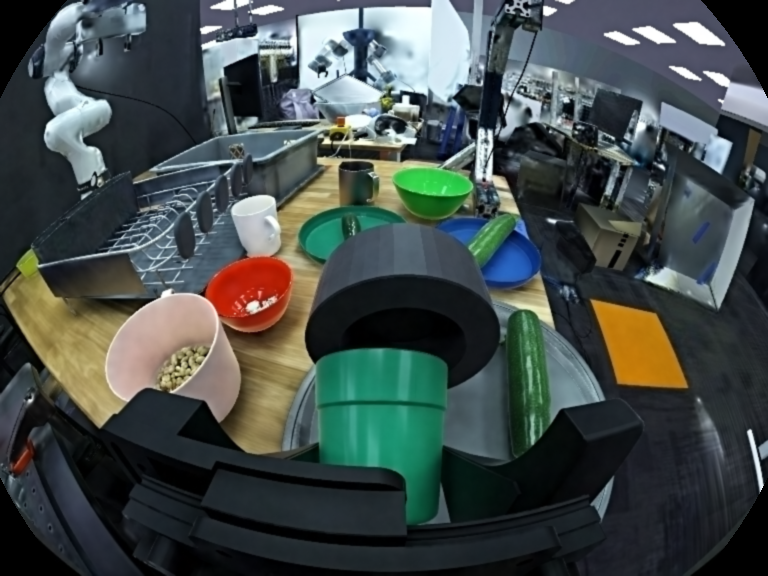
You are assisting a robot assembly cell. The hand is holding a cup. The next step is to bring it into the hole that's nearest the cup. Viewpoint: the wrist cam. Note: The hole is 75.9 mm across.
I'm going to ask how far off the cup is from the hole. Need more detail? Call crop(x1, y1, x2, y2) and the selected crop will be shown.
crop(250, 200, 520, 470)
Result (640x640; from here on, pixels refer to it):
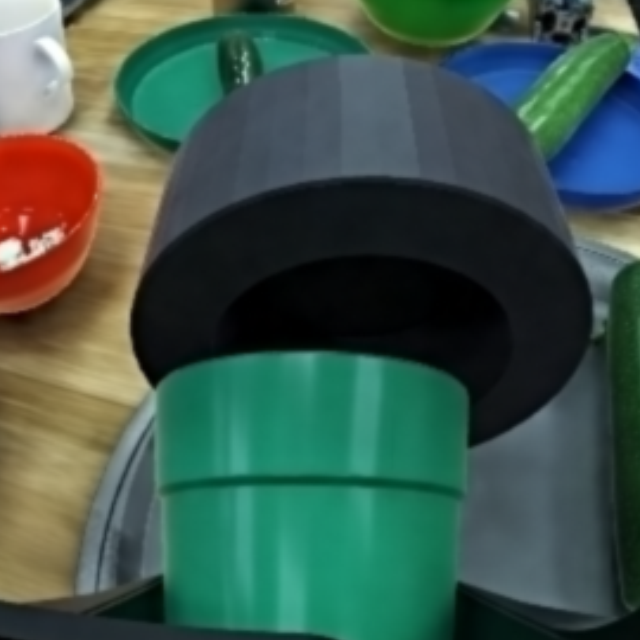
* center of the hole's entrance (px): (363, 361)
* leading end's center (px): (311, 404)
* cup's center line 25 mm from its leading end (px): (310, 506)
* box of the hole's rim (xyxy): [211, 255, 513, 437]
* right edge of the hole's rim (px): (511, 357)
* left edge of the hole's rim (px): (212, 361)
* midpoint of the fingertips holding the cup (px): (304, 597)
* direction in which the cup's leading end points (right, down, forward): [0.01, -0.84, 0.54]
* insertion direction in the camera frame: [0.02, -0.66, 0.75]
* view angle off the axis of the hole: 54 degrees
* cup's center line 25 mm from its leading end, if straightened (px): (309, 497)
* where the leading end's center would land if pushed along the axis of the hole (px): (312, 364)
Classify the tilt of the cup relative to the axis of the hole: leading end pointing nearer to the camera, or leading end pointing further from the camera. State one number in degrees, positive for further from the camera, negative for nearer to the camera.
-16
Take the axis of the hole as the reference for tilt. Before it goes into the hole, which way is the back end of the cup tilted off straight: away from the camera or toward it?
The back end is tilted 16° away from the camera.
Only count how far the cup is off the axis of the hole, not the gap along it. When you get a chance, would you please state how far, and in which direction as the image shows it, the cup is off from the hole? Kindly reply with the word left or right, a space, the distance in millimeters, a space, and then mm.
left 12.7 mm
